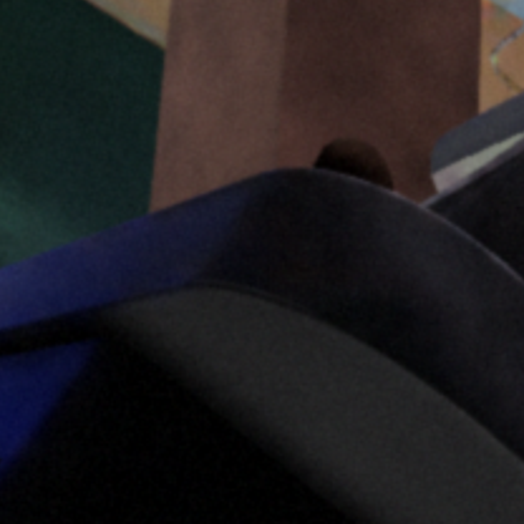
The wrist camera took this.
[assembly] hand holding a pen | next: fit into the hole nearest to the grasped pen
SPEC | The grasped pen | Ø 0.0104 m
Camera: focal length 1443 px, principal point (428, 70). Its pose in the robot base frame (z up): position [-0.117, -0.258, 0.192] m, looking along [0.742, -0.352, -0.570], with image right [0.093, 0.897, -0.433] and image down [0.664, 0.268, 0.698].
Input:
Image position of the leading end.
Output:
(460, 175)
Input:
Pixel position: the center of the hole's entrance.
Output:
(353, 185)
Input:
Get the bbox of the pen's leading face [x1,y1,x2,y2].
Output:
[424, 133, 494, 218]
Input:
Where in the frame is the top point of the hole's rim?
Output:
(339, 137)
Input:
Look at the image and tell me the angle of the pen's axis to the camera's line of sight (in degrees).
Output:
41 deg
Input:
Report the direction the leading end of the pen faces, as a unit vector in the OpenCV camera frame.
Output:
[-0.58, 0.31, 0.75]
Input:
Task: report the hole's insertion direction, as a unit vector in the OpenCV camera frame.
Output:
[-0.61, 0.24, 0.75]
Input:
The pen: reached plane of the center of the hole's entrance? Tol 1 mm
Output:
No
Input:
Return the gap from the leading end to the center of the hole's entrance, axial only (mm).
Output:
17.6 mm
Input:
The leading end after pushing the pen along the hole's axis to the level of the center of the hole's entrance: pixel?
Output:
(364, 203)
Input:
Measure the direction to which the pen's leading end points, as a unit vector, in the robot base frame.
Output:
[0.71, -0.70, 0.04]
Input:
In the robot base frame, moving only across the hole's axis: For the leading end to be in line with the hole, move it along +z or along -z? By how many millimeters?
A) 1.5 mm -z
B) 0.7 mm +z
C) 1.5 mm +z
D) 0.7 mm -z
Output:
D
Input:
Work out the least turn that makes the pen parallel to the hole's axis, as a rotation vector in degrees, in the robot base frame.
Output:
[2, 2, -4]
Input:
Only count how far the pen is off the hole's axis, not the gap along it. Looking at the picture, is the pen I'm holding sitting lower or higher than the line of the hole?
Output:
lower
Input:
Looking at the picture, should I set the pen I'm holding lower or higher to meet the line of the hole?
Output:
higher
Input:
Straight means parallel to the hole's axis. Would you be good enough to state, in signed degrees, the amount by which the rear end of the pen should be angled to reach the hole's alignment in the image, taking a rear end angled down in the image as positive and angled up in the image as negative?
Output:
+5°
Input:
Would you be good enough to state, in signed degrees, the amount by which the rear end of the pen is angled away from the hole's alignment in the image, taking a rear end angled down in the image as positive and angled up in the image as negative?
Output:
-5°
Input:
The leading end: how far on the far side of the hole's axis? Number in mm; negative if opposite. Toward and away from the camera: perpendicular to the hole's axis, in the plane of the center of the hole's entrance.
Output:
0.8
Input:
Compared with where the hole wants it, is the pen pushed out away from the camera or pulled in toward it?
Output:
Pushed out
